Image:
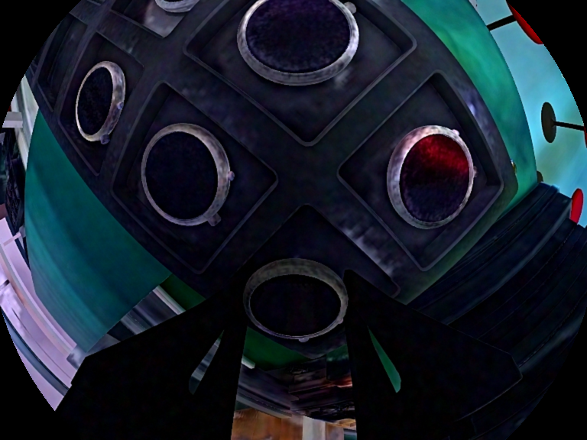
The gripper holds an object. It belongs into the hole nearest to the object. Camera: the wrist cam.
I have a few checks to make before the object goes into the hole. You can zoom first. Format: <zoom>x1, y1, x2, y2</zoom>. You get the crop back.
<zoom>140, 100, 440, 400</zoom>
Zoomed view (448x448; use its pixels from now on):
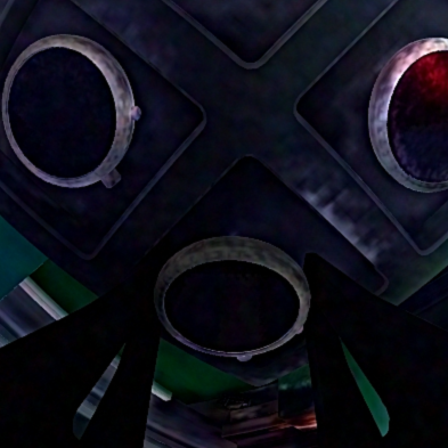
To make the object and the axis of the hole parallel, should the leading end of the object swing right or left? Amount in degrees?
Right, 1°
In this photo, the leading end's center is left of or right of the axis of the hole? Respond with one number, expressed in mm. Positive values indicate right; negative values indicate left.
-7.1
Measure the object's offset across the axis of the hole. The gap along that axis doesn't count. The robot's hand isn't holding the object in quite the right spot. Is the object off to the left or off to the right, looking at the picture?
It's off to the left.
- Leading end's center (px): [232, 295]
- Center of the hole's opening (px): [255, 291]
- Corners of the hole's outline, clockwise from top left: [248, 148], [392, 284], [258, 369], [116, 283]
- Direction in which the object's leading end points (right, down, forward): [0.04, -0.37, 0.93]
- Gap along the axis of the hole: 2.1 mm
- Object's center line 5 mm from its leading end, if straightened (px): [231, 306]
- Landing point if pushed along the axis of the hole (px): [232, 290]
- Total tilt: 1°
